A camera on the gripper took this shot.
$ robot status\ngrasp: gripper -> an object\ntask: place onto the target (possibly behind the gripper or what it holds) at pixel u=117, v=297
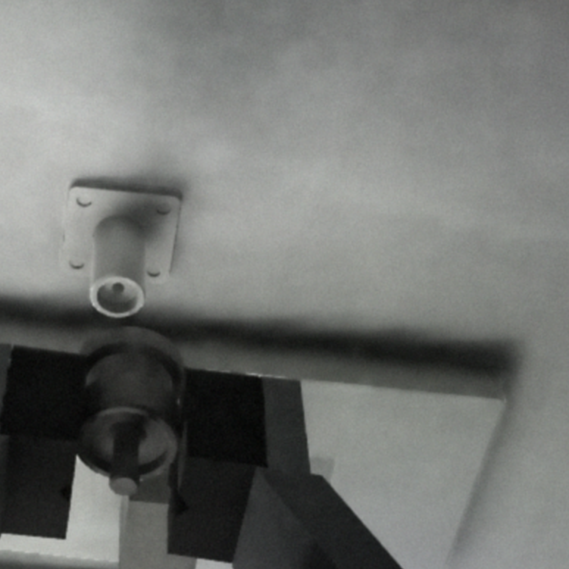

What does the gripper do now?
Shift the object 2.1 mm left and 2.6 mm away from the camera. Then push it straight on.

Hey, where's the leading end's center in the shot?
[130, 366]

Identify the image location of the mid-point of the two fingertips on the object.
[130, 388]

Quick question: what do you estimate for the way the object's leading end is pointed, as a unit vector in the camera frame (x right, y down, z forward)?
[0.09, -0.54, 0.84]

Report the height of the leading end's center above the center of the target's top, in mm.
17.8 mm

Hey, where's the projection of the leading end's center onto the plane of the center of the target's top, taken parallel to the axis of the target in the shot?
[131, 283]
